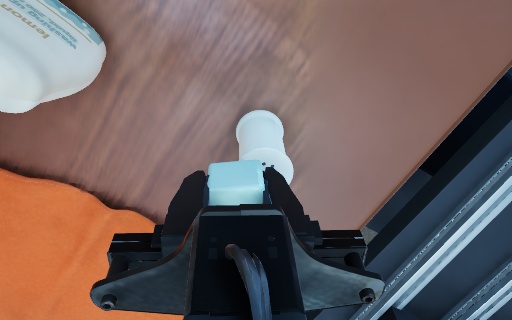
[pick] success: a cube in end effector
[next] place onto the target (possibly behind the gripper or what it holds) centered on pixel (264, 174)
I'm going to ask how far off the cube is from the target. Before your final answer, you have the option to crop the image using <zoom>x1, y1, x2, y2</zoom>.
<zoom>150, 40, 360, 250</zoom>
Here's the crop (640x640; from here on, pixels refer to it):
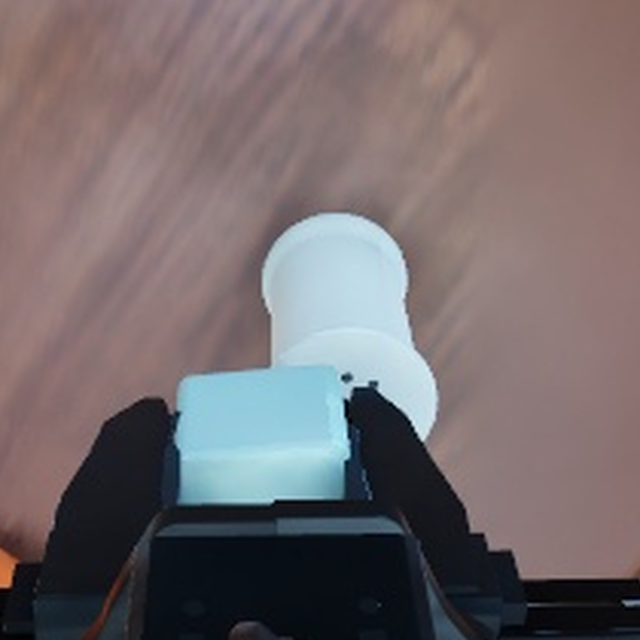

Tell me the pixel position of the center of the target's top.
[348, 409]

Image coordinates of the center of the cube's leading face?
[264, 432]

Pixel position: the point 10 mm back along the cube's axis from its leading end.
[265, 467]

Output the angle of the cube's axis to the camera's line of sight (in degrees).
32.4

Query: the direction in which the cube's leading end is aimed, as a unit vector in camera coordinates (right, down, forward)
[-0.06, -0.49, 0.87]

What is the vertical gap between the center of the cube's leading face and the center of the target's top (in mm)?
6.7

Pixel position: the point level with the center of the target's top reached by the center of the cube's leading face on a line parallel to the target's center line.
[264, 410]

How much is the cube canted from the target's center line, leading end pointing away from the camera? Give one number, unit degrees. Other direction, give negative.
0.5

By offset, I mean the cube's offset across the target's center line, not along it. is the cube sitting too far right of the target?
no

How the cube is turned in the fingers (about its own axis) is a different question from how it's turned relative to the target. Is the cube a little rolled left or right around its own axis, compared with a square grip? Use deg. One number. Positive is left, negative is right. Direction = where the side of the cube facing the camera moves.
5.5

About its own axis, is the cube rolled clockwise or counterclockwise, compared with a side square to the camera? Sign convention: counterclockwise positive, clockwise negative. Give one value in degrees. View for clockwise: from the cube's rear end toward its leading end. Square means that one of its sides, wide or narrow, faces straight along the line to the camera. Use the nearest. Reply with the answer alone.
3.8

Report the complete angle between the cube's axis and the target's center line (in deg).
1.1

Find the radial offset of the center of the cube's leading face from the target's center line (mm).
13.9
